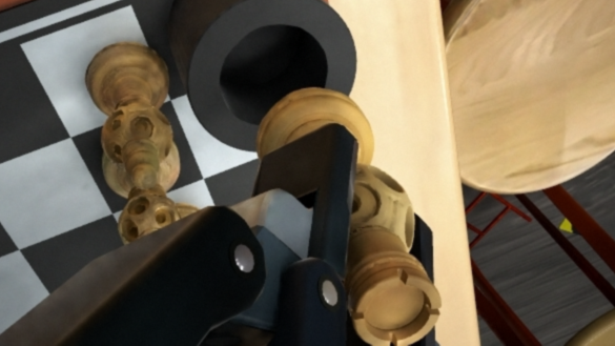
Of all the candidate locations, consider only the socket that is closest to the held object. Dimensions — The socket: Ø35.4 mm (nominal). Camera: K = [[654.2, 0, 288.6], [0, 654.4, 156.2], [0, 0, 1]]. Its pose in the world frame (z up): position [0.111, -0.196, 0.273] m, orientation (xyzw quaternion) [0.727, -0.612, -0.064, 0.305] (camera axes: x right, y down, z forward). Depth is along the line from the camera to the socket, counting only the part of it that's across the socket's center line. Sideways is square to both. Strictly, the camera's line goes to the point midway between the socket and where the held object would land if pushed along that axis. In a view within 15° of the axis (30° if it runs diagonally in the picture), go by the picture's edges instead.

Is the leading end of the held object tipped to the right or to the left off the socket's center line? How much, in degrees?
Right, 2 degrees

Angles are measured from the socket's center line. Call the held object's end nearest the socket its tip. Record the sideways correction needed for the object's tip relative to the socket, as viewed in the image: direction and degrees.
Left, 2°

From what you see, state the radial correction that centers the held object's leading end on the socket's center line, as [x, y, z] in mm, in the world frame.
[2.2, 1.5, 0.0]

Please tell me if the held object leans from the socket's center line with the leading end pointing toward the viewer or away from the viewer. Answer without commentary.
Away

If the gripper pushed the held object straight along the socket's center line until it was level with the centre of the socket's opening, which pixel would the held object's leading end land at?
[277, 84]

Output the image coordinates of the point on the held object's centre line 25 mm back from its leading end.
[332, 180]

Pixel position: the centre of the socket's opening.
[274, 77]

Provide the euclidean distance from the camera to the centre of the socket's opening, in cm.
20.8 cm

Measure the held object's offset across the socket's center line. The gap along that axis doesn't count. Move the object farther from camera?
No

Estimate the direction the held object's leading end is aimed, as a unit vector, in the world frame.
[-0.11, -0.15, -0.98]

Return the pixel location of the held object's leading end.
[311, 139]

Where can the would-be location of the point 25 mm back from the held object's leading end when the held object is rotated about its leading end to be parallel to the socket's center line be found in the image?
[343, 191]

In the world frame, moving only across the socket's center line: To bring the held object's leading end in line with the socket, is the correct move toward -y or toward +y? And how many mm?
+y, 1.5 mm
